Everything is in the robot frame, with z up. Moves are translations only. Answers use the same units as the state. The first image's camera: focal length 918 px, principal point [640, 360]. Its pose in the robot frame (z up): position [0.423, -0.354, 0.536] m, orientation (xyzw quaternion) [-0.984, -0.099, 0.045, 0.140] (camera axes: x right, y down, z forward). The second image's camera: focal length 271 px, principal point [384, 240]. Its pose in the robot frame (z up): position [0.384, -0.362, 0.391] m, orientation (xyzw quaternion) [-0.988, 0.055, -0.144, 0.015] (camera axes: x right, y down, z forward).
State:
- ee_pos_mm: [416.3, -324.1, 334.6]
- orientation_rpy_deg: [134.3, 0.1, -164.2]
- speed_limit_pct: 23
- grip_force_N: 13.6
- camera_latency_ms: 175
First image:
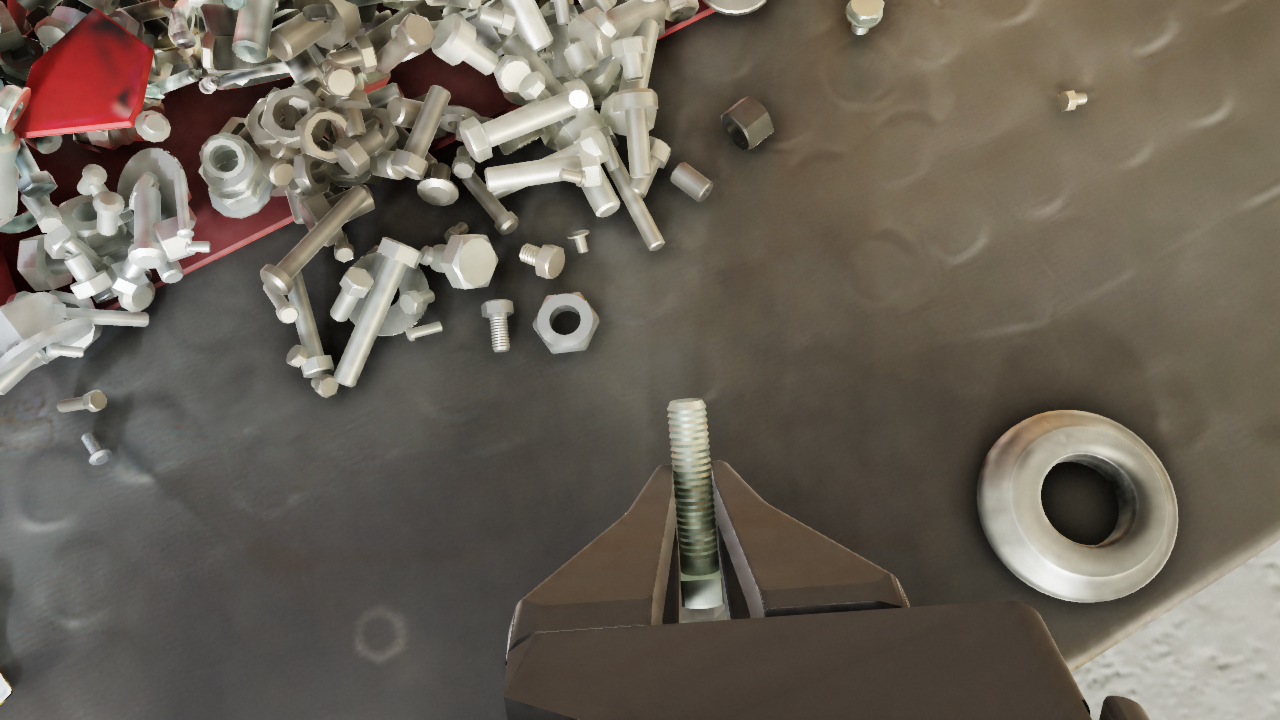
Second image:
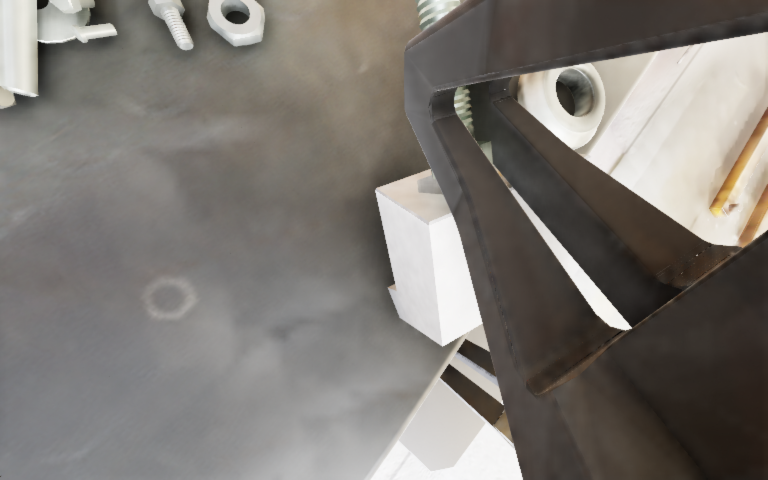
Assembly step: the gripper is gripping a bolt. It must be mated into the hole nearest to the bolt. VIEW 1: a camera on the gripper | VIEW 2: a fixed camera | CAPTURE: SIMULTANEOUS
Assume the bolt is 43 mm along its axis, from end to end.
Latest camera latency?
175 ms
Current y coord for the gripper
-324.1 mm
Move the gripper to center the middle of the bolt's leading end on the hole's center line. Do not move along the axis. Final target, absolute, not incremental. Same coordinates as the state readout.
[413.9, -323.0, 331.4]
